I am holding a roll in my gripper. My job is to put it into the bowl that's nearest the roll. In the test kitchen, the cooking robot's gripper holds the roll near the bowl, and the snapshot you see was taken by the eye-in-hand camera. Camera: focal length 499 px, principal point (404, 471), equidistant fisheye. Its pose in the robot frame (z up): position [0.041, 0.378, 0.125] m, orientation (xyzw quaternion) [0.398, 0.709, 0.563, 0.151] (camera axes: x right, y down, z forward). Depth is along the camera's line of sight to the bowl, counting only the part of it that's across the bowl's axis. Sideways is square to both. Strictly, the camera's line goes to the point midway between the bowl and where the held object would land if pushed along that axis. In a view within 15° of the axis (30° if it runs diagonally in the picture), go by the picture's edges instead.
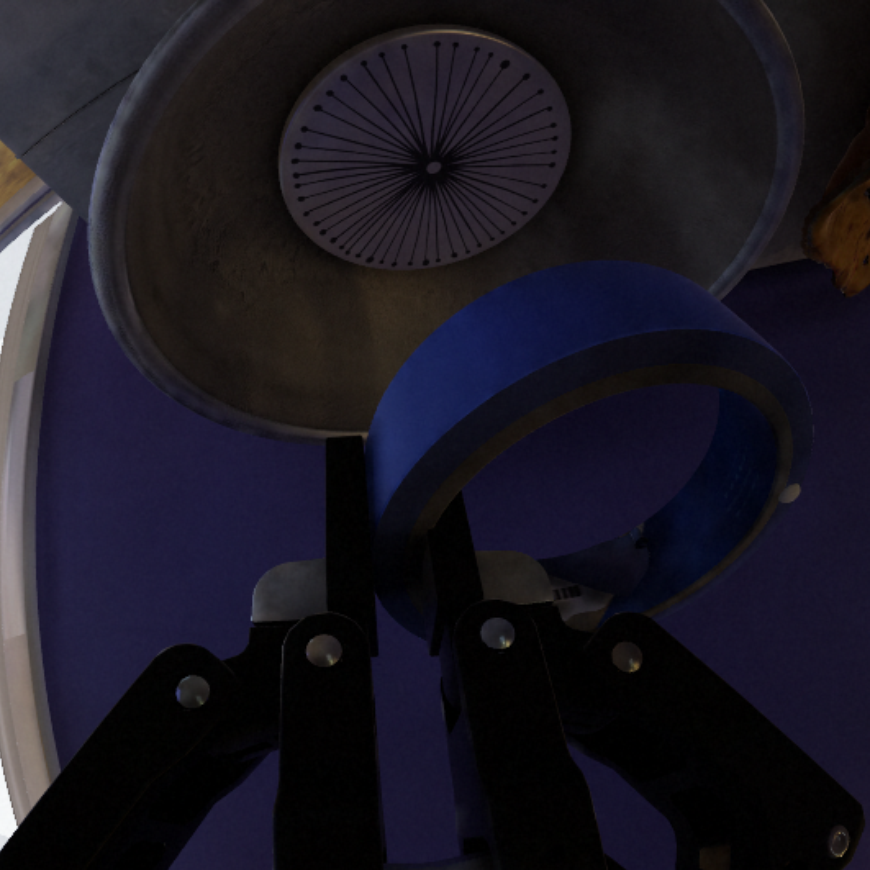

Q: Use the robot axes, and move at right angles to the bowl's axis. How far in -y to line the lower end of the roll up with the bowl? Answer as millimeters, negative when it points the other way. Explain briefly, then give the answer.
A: Move right ≈ -1.9 mm, along [-0.91, 0.42, 0.00]
Move away from the camera ≈ -0.2 mm, along [0.42, 0.91, 0.00]
y: -1.9 × 0.42 + -0.2 × 0.91 = -1.0 mm
=> +1.0
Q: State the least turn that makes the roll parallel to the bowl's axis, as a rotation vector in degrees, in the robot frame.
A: [-23, 15, 0]
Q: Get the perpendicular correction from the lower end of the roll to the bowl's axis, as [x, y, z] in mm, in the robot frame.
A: [1.6, -1.0, 0.0]
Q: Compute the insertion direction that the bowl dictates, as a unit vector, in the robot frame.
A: [0.00, 0.00, -1.00]
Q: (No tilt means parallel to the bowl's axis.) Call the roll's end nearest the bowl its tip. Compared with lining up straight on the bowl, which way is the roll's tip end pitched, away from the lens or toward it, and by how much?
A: Away from the lens, 27°
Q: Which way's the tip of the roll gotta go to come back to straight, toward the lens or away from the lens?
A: Toward
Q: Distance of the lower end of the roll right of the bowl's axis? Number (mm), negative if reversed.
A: +1.9
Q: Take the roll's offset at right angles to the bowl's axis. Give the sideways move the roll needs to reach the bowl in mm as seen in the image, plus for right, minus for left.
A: -1.9 mm
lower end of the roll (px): (575, 460)
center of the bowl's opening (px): (496, 283)
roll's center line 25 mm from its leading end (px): (615, 549)
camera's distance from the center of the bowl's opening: 13.6 cm
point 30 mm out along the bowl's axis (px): (536, 378)
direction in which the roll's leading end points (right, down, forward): [-0.09, -0.70, 0.71]
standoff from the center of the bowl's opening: 52.2 mm
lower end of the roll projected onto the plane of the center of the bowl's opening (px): (503, 281)
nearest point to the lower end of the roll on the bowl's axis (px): (567, 463)
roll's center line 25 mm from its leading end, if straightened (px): (610, 567)
